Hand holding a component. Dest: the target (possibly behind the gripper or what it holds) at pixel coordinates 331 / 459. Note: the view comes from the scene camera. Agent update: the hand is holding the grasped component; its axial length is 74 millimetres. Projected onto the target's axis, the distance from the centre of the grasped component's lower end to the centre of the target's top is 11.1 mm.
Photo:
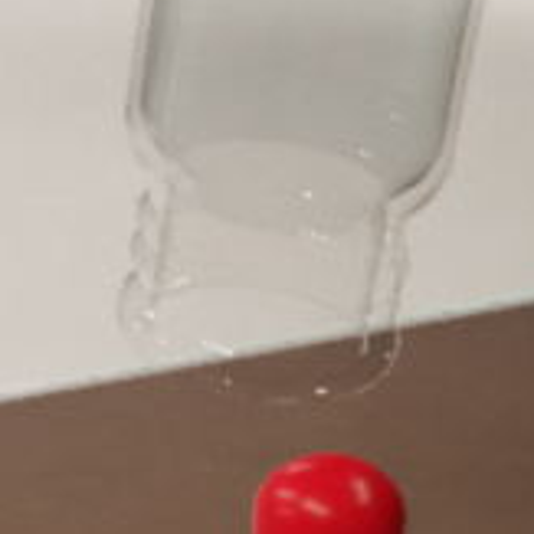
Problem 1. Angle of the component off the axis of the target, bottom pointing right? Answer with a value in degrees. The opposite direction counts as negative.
-7
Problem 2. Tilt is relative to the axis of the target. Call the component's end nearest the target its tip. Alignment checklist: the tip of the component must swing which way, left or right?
right
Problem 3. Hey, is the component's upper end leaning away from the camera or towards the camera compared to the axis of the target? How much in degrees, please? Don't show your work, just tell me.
10° towards
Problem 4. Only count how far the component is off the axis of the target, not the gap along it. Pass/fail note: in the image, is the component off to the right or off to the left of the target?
Off to the left
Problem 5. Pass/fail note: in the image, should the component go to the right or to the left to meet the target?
To the right
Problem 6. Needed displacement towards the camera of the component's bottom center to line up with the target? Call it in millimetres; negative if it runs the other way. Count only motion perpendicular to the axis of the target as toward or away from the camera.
-3
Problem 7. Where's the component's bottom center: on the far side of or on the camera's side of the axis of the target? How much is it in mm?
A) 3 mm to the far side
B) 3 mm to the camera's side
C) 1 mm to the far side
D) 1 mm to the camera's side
B
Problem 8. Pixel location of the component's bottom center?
x=253, y=340
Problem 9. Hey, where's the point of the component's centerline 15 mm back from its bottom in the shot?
x=282, y=176
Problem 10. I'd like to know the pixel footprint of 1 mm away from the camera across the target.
3.7
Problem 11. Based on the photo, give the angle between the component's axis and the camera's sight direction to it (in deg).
64
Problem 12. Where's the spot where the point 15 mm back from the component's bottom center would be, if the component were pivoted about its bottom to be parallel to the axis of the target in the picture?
x=259, y=163
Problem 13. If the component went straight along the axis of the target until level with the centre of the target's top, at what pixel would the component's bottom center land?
x=250, y=467
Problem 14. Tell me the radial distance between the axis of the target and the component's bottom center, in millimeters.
7
